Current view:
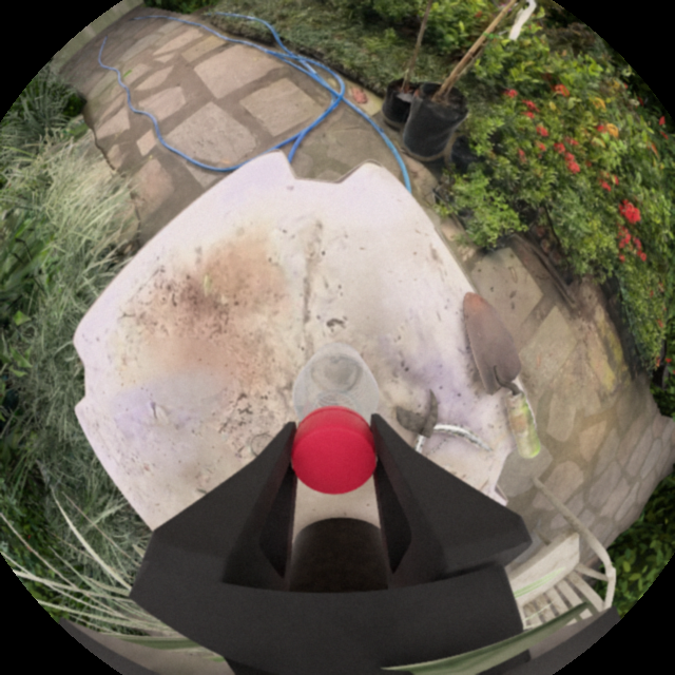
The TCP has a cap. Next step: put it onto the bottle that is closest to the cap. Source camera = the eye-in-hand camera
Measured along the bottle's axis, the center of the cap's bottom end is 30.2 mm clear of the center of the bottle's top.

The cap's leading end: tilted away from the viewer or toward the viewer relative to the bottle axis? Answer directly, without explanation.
Toward

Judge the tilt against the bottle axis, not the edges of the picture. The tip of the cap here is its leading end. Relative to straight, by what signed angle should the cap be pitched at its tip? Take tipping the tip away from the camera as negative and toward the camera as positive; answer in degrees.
-5°

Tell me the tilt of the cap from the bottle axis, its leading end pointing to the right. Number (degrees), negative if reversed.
-1

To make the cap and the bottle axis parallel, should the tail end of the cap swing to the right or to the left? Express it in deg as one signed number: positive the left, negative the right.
1

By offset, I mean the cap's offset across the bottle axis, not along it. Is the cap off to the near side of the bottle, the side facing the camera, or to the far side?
near

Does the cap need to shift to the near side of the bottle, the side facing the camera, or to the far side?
far

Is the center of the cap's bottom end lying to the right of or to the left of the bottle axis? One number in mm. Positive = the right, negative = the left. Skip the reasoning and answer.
0.1

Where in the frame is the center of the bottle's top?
(334, 425)

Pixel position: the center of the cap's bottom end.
(334, 440)

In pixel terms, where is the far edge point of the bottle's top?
(333, 447)

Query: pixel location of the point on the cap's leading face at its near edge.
(335, 405)

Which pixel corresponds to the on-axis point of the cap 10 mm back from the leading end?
(334, 452)

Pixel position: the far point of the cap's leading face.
(332, 471)

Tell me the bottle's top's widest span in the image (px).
48

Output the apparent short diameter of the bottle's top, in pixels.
43

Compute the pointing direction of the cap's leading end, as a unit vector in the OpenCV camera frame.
[-0.01, -0.13, 0.99]

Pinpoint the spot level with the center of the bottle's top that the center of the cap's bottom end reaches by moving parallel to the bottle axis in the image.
(335, 416)
